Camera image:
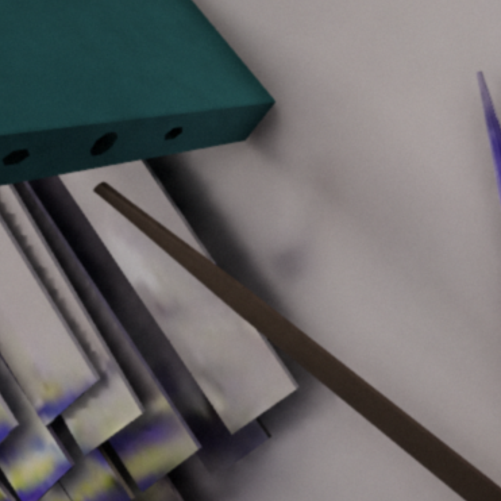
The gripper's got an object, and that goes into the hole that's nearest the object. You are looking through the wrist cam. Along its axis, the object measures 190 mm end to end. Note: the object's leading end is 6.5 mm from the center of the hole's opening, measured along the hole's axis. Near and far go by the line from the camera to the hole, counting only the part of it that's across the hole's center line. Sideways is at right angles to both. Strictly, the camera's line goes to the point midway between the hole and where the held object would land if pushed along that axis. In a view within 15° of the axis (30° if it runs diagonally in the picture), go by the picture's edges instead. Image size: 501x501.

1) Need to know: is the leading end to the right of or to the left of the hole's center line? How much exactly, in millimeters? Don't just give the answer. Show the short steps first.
Leading end at x=99, y=186, hole at x=104, y=144
Gap along the axis ≈ 6.5 mm
Pushed straight in, it lands at x=79, y=160
Its miss has a component of 30.1 px to the left
Scale that way ≈ 5.79 px/mm
Offset = 30.1 / 5.79 = 5.2 mm
=> 5.2 mm left

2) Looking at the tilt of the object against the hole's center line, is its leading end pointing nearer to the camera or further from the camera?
Nearer

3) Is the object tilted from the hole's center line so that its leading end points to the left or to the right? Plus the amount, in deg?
12° left

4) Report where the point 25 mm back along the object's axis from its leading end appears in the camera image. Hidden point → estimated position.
x=203, y=269

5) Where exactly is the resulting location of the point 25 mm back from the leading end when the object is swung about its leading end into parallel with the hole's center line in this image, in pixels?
x=178, y=287
